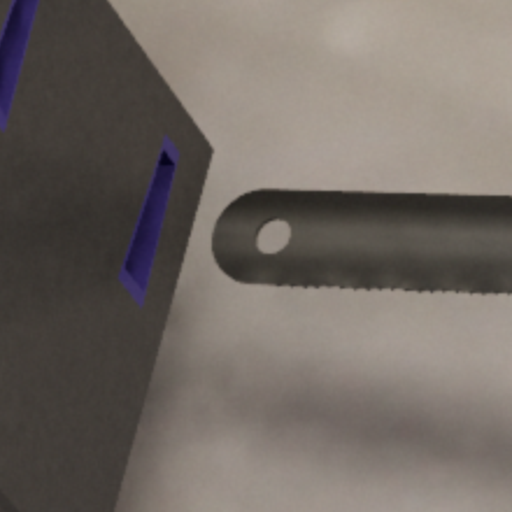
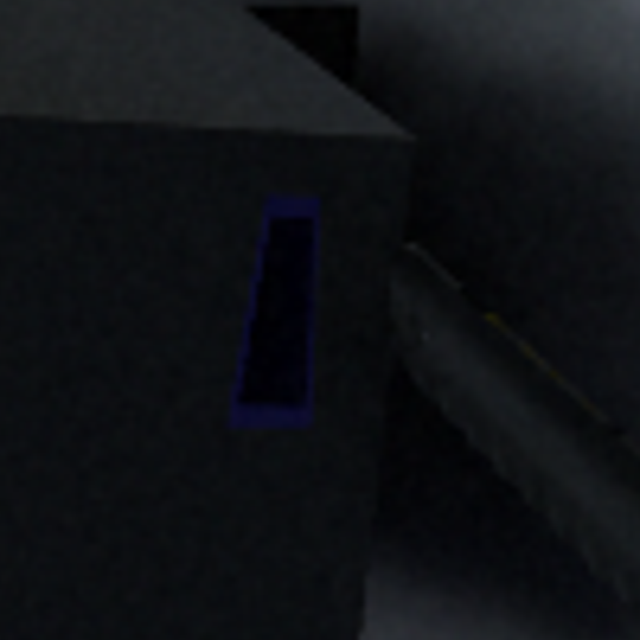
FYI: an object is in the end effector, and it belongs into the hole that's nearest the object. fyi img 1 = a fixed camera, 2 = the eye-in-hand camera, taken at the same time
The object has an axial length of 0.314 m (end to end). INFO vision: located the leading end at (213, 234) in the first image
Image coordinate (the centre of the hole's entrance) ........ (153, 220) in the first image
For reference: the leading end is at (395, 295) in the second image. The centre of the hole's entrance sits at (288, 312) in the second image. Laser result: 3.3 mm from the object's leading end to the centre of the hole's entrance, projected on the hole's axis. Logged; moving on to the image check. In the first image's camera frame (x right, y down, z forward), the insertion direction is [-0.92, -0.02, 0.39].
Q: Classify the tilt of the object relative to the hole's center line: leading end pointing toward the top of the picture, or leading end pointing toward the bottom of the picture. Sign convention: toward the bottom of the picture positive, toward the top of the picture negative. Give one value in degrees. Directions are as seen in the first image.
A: 0
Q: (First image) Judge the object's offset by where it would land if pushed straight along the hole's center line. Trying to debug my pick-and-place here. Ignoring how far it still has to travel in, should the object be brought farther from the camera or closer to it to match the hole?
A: Closer
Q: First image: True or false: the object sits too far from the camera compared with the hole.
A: True
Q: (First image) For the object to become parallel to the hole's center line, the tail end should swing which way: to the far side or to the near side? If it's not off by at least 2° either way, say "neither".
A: neither
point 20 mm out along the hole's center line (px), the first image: (334, 224)
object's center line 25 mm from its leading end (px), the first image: (438, 242)
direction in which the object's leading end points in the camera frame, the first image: [-0.92, -0.02, 0.40]
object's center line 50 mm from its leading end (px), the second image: (618, 512)
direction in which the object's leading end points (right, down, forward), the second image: [-0.46, -0.25, 0.85]
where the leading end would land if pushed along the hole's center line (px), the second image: (383, 284)
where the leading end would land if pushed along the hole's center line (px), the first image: (184, 234)
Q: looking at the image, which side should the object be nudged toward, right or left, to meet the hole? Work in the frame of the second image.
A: left
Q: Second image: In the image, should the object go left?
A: Yes
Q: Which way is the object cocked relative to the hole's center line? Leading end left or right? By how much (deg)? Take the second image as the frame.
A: 0°
